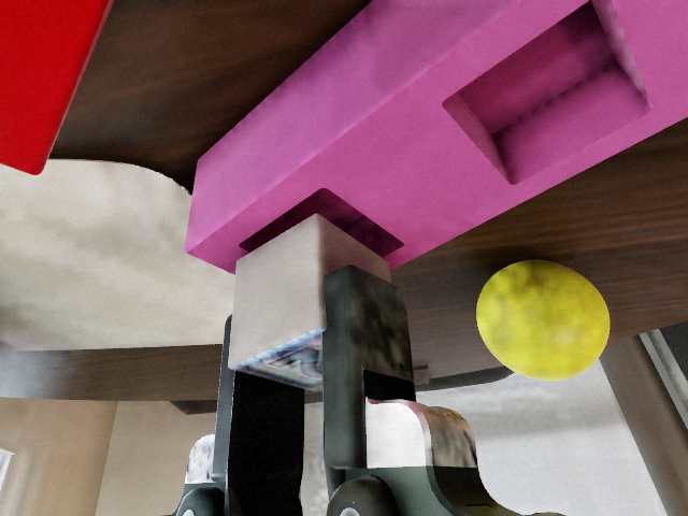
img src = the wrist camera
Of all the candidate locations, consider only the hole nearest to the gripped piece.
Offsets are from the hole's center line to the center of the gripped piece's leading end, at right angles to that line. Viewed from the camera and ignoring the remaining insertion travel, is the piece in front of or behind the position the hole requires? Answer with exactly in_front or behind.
behind
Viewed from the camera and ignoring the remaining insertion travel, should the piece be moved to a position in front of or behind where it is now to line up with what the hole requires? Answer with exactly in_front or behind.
in_front
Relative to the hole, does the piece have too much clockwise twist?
Yes.
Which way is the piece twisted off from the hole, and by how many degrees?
Clockwise, 2.1°
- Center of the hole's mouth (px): (323, 245)
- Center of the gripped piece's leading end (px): (314, 260)
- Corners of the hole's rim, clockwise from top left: (237, 245), (323, 185), (406, 244), (323, 289)
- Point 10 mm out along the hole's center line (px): (325, 279)
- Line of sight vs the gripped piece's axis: 55.7°
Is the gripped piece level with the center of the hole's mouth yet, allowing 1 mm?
Yes
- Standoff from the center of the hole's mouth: 0.8 mm
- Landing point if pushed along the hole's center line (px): (314, 257)
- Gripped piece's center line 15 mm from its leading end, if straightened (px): (316, 312)
